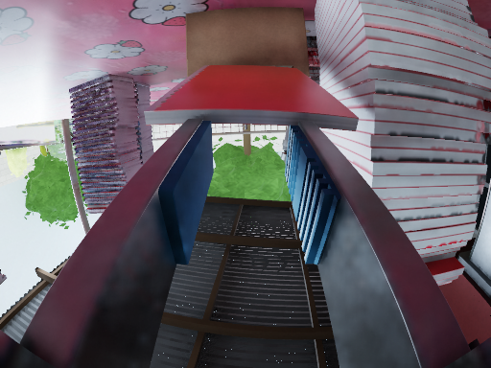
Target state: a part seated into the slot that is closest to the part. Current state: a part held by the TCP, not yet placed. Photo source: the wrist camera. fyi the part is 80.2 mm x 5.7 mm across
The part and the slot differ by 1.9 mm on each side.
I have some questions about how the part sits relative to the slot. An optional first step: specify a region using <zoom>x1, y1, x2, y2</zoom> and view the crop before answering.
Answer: <zoom>160, 0, 350, 190</zoom>
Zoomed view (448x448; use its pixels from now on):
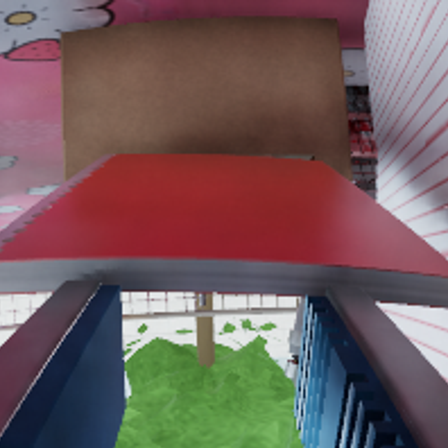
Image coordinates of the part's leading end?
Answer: [213, 161]
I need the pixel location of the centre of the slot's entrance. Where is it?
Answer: [208, 168]
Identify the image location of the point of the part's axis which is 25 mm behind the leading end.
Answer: [213, 171]
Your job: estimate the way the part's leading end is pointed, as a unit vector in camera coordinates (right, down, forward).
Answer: [0.01, -0.59, 0.81]
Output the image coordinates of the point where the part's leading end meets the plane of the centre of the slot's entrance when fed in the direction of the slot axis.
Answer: [212, 169]
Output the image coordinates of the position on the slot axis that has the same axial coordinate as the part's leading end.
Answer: [208, 160]
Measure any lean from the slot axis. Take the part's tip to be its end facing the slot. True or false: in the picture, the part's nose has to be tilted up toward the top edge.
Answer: False
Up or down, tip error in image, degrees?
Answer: Up 20°
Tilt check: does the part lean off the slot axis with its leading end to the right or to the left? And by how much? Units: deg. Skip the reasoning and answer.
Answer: 0°
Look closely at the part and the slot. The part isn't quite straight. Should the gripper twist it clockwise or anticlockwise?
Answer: anticlockwise
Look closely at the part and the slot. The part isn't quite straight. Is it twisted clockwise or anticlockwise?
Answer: clockwise
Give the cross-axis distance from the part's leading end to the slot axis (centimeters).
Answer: 0.2 cm
